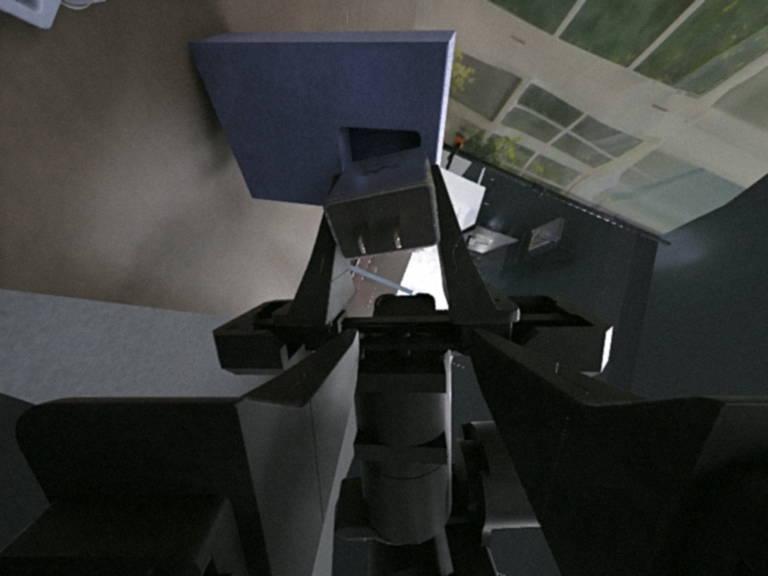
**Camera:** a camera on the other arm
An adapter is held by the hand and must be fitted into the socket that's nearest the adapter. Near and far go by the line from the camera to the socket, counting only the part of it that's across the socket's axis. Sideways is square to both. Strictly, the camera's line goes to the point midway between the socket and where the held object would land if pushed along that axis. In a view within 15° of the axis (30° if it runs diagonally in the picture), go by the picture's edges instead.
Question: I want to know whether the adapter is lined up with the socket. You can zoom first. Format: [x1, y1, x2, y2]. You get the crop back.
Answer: [310, 50, 560, 300]
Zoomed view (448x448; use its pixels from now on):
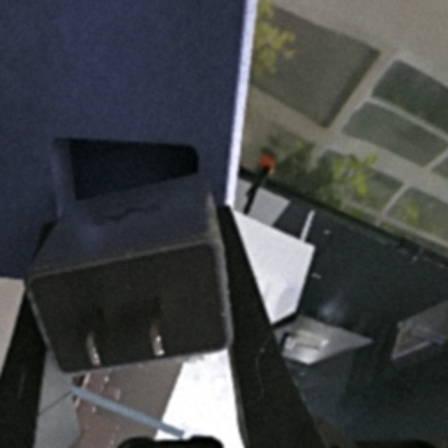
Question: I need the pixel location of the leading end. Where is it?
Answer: [142, 235]
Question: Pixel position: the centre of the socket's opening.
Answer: [123, 192]
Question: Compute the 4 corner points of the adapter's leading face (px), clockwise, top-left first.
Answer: [60, 204], [207, 170], [219, 265], [87, 291]
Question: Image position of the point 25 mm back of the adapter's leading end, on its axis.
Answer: [137, 267]
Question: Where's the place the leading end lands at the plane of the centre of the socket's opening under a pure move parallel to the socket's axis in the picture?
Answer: [148, 224]
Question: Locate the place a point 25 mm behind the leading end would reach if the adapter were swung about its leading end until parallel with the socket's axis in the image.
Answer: [120, 281]
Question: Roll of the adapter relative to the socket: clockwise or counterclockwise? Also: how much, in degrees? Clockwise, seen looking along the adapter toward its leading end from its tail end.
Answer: 13° counterclockwise
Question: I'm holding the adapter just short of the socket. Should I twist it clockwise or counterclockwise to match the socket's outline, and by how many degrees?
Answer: Clockwise, 13 degrees.
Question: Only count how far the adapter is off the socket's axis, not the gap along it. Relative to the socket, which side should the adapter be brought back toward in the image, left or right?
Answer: Left
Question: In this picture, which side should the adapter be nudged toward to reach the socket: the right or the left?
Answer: It should be nudged toward the left.
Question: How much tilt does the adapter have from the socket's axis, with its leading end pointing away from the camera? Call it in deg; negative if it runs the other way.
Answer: 13
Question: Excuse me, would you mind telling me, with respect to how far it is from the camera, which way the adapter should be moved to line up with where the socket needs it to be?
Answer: Nearer the camera
